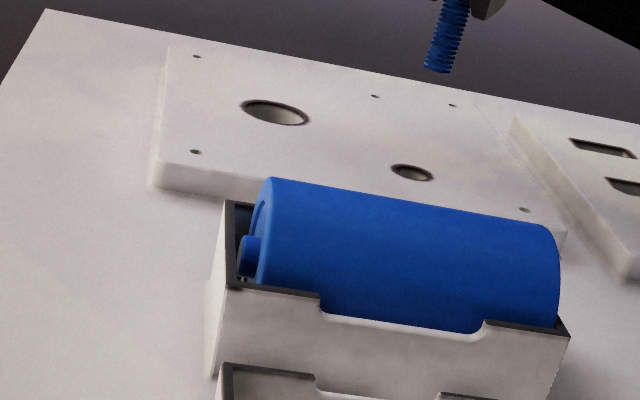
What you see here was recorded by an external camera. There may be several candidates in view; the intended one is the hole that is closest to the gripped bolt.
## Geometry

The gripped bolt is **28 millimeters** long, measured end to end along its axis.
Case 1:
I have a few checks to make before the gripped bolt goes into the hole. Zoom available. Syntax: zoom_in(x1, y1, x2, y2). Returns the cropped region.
zoom_in(260, 0, 520, 260)
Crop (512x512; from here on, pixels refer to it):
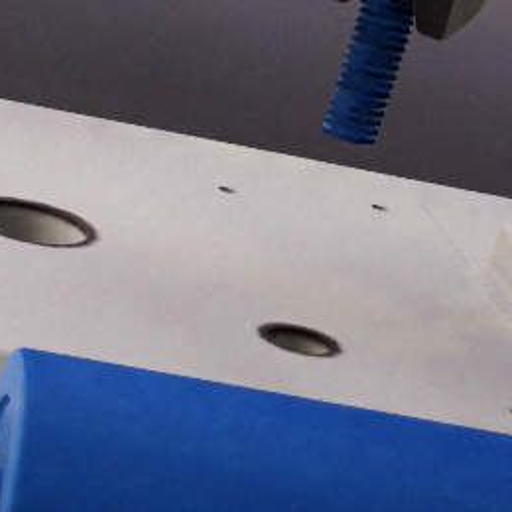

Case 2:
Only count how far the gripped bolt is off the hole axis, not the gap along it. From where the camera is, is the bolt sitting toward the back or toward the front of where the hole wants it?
front

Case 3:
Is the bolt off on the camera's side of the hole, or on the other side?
the camera's side

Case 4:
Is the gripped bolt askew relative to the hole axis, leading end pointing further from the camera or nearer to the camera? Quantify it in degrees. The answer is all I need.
Nearer, 6°

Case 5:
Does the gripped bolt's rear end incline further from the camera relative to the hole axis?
Yes

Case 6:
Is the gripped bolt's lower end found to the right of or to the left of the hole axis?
Left

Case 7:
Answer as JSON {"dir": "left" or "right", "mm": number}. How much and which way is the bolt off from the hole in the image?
{"dir": "left", "mm": 1}

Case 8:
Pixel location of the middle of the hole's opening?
(299, 340)

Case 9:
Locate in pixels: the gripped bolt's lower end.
(346, 138)

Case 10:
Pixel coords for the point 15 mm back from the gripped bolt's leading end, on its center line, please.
(380, 31)

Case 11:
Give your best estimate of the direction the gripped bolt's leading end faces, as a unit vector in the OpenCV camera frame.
[-0.28, 0.92, 0.27]

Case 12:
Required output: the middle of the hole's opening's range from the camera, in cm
30.1 cm

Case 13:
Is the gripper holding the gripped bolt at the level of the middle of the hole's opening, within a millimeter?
No

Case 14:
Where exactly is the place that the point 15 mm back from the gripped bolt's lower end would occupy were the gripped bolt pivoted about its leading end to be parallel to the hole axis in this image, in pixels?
(376, 32)
